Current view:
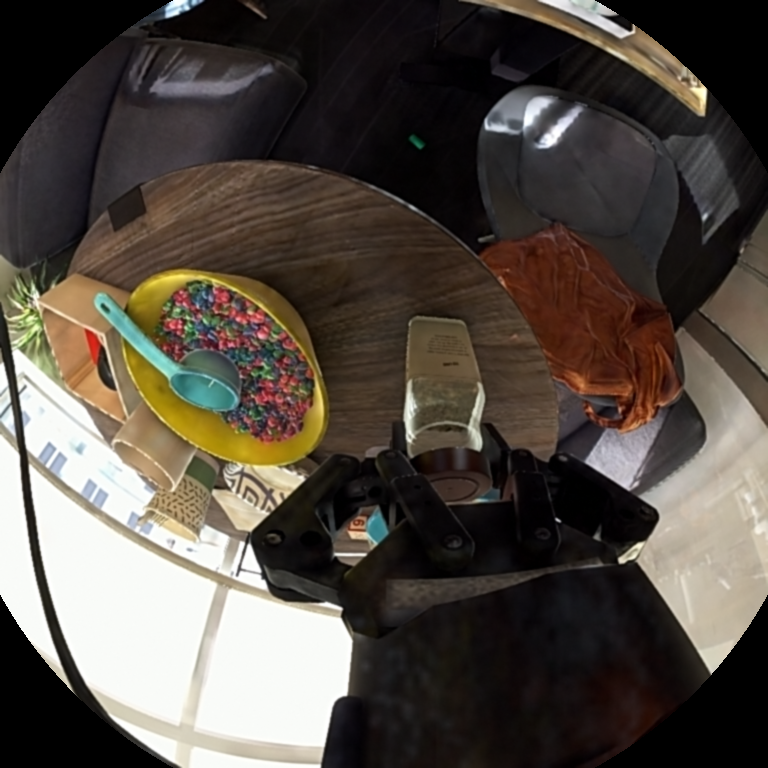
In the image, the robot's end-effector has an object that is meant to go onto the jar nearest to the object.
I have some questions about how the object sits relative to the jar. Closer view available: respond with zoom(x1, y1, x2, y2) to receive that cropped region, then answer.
zoom(400, 380, 540, 520)
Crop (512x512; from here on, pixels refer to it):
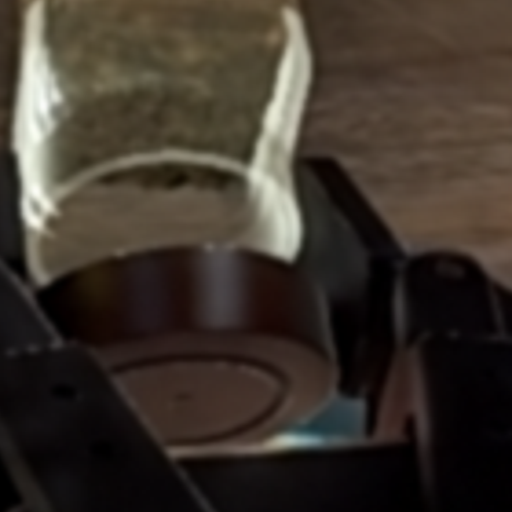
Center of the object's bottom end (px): (170, 326)
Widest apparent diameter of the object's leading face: 313 px
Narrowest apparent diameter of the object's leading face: 144 px
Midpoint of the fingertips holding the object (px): (149, 201)
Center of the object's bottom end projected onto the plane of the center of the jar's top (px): (167, 289)
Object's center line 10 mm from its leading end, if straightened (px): (173, 386)
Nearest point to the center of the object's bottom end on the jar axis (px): (165, 284)
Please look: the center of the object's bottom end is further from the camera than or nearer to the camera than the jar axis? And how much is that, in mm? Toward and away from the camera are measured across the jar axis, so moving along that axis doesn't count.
Further, 10 mm
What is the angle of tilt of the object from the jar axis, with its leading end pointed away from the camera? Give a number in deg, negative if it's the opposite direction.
-6.5
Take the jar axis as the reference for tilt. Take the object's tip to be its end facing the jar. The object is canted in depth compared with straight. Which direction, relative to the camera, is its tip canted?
Toward the camera
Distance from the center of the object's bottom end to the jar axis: 10 mm
